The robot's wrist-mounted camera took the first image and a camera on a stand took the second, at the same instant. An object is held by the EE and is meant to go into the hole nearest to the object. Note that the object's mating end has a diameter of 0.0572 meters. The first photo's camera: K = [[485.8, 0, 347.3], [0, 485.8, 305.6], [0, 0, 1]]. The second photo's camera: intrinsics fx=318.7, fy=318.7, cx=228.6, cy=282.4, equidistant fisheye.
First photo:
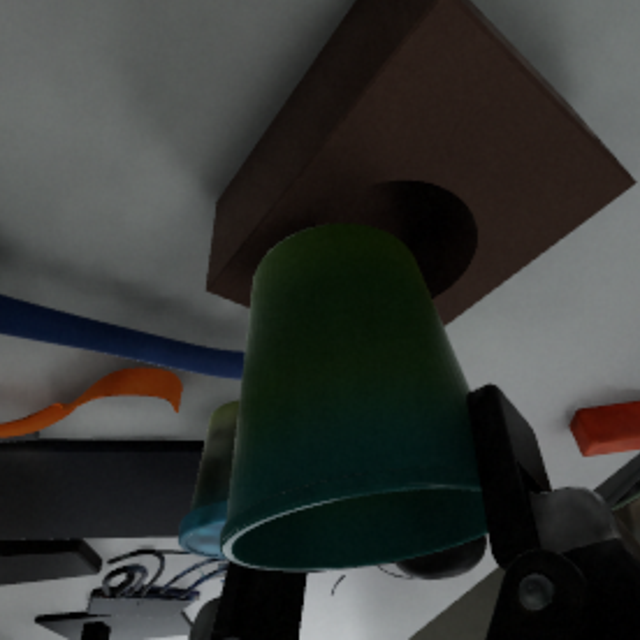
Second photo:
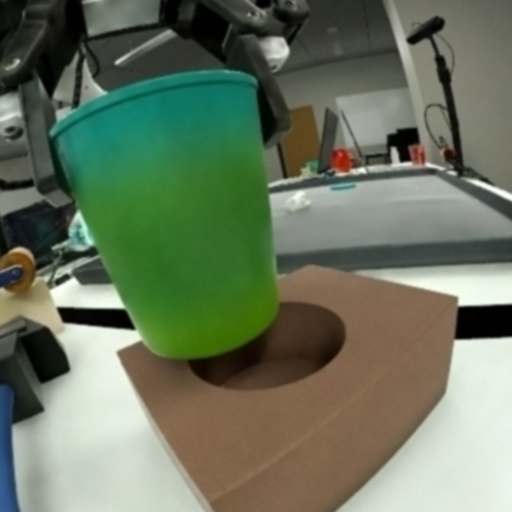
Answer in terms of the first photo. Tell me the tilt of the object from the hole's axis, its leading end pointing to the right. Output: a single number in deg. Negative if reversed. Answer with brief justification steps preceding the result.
Leading end at [335, 280]
50 mm back along its center line: [357, 426]
If it were straight, that would be at [352, 421]
The difference has a component of 3.0 px to the right
At about 3.92 px/mm, that's 3.0 / 3.92 = 0.8 mm
Its back end leans asin(0.8 / 50) = 1° that way, so its leading end points to the left
Answer: -1

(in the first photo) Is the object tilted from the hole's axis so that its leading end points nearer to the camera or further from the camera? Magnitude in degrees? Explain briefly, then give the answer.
Leading end at [335, 280]
50 mm back along its center line: [357, 426]
If it were straight, that would be at [352, 421]
The difference has a component of 6.2 px further from the camera
At about 1.91 px/mm, that's 6.2 / 1.91 = 3.2 mm
Its back end leans asin(3.2 / 50) = 4° that way, so its leading end points nearer to the camera
Answer: Nearer, 4 degrees

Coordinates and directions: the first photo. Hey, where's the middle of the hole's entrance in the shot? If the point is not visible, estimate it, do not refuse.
[391, 255]

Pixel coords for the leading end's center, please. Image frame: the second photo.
[210, 318]

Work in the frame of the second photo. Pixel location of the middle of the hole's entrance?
[265, 337]

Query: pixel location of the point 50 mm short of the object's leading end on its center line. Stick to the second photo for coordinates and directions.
[172, 184]

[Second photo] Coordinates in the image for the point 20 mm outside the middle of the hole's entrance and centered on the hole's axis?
[254, 286]

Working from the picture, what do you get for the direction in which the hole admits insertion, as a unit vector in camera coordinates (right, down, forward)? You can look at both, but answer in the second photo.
[0.22, 0.92, 0.33]

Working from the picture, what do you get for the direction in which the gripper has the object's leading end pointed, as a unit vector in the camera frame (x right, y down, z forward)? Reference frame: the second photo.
[0.22, 0.89, 0.39]

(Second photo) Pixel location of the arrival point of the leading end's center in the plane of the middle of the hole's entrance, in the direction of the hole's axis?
[215, 339]

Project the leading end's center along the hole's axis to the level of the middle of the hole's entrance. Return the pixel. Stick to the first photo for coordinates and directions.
[333, 261]

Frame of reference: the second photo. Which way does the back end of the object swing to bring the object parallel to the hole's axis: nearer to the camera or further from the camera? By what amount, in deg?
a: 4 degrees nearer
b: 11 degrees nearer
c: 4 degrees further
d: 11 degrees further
c

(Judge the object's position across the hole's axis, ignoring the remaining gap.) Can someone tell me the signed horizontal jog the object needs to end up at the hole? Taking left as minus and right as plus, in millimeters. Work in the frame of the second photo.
+18.0 mm

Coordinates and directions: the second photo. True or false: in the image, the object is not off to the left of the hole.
False
